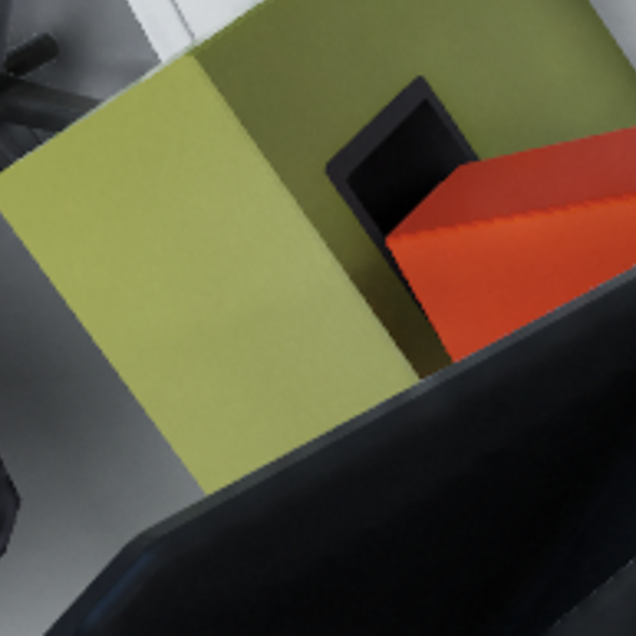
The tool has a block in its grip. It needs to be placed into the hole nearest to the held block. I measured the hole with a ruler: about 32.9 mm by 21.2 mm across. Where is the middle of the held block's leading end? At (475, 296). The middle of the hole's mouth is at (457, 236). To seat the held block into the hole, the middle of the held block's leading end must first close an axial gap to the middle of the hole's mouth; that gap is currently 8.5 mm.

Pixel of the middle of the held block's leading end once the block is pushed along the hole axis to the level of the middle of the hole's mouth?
(426, 314)
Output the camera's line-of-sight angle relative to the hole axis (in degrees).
48
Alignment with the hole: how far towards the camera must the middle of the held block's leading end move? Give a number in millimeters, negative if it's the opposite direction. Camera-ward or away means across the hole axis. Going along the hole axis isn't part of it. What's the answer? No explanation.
-9.9
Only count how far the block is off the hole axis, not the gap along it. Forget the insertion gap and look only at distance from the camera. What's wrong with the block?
Too close to the camera.
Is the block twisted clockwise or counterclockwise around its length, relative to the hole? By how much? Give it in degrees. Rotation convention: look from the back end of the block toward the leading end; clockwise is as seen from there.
1° clockwise
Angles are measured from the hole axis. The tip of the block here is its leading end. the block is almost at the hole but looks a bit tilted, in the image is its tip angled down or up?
its tip is angled up.
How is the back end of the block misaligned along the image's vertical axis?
Tilted down
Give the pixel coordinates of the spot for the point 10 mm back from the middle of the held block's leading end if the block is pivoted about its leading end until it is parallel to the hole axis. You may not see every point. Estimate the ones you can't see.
(536, 274)
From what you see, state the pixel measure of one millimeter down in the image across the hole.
7.7
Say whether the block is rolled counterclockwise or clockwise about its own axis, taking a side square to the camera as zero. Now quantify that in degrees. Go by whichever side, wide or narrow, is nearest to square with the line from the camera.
33° counterclockwise
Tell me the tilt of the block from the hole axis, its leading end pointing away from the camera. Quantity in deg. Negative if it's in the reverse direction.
4
